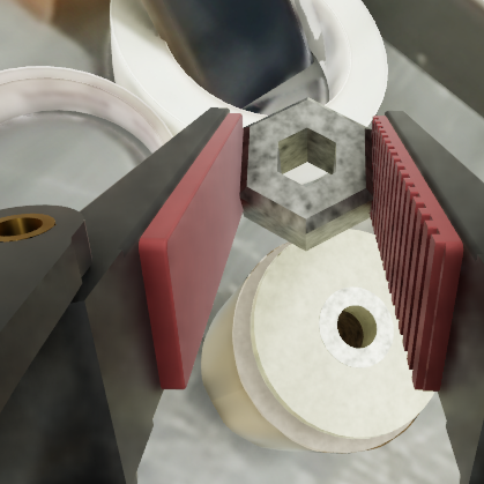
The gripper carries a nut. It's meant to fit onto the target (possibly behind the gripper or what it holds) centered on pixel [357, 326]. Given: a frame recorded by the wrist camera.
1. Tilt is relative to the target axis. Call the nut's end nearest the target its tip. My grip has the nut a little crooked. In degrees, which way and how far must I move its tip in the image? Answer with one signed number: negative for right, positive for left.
20°
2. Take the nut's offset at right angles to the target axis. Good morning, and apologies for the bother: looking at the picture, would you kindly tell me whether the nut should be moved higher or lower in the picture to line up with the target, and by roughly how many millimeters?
Lower, by 26 mm
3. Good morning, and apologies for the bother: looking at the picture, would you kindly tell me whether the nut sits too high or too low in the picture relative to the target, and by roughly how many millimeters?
Too high, by 26 mm
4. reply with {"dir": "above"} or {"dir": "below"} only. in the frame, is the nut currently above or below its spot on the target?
{"dir": "above"}
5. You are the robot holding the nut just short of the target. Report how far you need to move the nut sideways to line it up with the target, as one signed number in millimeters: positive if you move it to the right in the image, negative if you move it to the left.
+30 mm
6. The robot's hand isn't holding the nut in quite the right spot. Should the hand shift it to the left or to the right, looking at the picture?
It should shift it to the right.
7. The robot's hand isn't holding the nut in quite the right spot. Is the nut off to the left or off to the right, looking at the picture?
It's off to the left.
